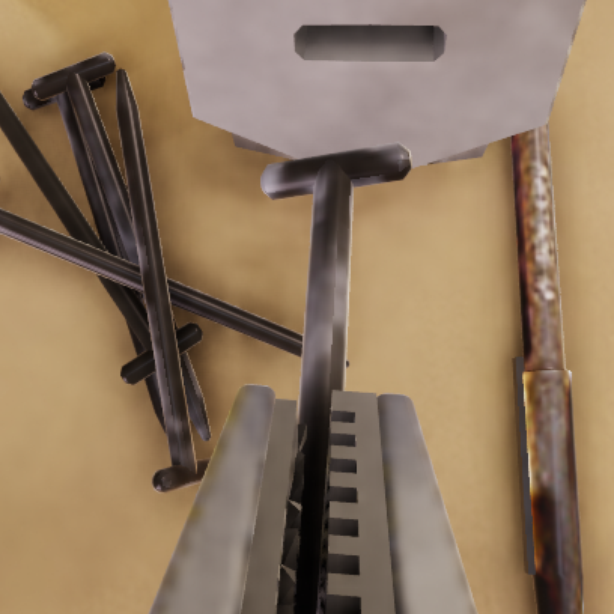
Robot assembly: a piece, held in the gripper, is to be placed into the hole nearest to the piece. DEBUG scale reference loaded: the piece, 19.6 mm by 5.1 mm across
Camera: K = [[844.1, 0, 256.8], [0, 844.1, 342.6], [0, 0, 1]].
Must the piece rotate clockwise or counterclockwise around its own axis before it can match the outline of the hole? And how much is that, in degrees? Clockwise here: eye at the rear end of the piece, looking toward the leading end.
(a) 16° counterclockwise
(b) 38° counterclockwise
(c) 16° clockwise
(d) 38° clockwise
c
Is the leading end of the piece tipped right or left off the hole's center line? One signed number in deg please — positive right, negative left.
-1
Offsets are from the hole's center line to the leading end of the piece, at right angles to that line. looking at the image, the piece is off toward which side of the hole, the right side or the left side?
the left side
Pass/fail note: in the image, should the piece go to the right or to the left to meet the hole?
To the right
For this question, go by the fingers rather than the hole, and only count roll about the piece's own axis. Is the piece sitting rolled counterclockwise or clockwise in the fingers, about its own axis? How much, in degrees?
19° counterclockwise
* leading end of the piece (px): [335, 157]
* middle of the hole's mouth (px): [369, 43]
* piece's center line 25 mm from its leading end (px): [325, 325]
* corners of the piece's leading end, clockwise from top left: [259, 159], [406, 133], [413, 156], [270, 180]
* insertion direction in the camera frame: [0.10, -0.88, 0.46]
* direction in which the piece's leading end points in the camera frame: [0.09, -0.88, 0.46]
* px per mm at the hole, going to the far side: 5.5
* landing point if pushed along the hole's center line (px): [344, 42]
